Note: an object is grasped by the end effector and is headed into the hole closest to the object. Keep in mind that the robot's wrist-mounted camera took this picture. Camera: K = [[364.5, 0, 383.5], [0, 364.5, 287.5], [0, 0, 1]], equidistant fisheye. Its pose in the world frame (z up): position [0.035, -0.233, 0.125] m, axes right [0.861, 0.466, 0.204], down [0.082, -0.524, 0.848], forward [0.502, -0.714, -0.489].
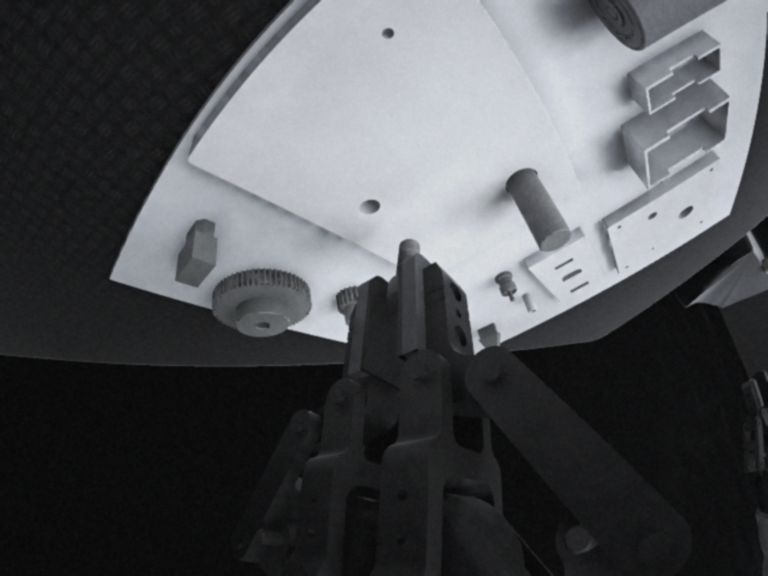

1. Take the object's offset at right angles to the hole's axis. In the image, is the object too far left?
No
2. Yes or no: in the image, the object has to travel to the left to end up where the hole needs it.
Yes
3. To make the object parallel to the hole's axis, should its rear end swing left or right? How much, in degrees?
Right, 15.5 degrees
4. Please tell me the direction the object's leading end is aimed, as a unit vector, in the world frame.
[0.35, -0.01, -0.93]
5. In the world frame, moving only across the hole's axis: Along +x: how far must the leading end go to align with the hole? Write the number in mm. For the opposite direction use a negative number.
-8.6
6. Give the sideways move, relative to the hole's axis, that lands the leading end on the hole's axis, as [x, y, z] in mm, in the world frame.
[-8.6, -7.4, 0.0]
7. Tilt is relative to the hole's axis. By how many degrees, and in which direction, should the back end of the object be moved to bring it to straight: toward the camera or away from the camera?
14.0°, away from the camera
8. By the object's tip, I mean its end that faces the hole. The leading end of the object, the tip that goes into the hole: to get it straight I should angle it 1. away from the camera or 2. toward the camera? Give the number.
2
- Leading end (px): [409, 246]
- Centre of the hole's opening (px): [369, 207]
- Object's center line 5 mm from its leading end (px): [408, 255]
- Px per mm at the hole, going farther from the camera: 1.6
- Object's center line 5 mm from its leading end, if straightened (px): [412, 256]
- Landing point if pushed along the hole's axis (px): [395, 199]
